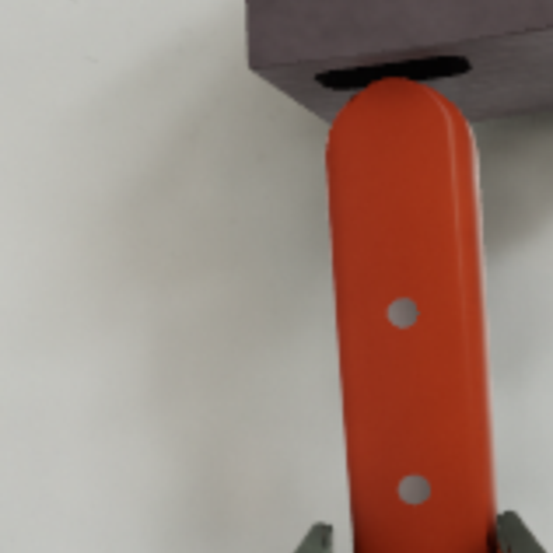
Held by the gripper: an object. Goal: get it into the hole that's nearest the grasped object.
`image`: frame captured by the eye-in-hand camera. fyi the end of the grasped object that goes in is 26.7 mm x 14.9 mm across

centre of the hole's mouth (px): (393, 73)
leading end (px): (397, 90)
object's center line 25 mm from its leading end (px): (405, 220)
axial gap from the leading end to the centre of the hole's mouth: 3.7 mm
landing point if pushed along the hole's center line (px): (395, 71)
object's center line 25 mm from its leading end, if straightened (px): (409, 221)

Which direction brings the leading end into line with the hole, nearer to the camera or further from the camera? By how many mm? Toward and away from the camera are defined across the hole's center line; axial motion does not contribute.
Can't tell exactly from this view: probably between 4.0 mm nearer and 8.0 mm further. I'd look again from closer, or from another side.

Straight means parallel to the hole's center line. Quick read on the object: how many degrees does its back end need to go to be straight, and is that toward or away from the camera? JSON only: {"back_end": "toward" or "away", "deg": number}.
{"back_end": "away", "deg": 5.7}

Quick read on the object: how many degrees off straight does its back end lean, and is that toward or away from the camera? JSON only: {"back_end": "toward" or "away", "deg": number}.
{"back_end": "toward", "deg": 5.7}

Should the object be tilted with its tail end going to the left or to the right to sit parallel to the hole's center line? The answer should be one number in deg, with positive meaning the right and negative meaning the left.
1.4

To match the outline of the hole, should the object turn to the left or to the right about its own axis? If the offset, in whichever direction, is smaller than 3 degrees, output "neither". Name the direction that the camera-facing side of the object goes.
neither
